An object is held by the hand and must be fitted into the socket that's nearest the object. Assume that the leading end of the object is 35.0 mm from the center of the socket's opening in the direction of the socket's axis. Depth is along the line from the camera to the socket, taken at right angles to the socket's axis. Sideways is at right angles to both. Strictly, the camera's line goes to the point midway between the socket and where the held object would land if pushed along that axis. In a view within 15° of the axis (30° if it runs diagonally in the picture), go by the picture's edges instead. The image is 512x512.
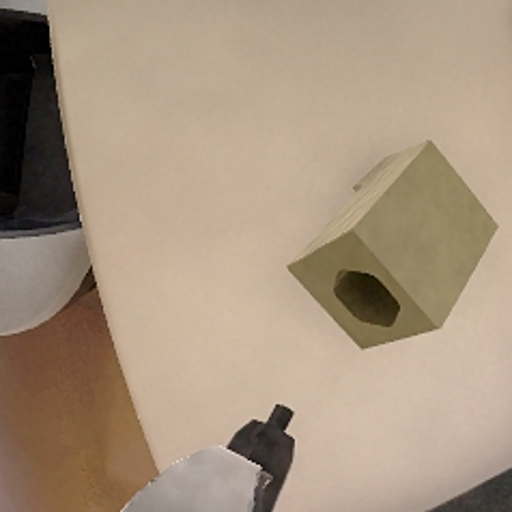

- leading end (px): [285, 409]
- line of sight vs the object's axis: 71 degrees
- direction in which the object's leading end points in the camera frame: [0.38, -0.68, 0.62]
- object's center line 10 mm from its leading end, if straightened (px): [262, 439]
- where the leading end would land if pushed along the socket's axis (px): [355, 317]
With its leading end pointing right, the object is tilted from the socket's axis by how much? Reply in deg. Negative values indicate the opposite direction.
-10
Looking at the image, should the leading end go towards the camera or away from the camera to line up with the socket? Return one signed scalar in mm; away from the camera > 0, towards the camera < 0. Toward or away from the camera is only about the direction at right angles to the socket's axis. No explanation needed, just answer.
-11
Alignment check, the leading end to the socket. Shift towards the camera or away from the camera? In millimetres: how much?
11 mm towards
